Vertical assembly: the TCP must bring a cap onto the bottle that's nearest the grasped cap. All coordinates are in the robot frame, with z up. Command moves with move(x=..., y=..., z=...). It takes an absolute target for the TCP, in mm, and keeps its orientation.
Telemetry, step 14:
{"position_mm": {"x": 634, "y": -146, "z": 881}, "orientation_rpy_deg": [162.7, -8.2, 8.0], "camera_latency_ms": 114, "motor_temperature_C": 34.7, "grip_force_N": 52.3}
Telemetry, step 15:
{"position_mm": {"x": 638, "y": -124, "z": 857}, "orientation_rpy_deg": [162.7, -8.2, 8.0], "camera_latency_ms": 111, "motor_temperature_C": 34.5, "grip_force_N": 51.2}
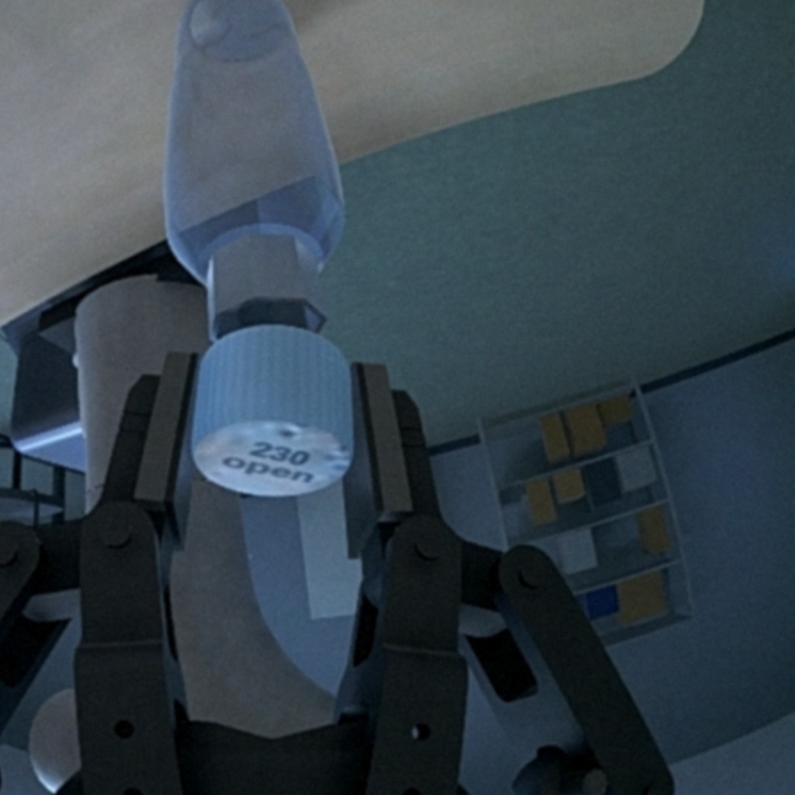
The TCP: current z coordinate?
857 mm

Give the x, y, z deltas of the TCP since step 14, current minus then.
{"x": 4, "y": 22, "z": -24}
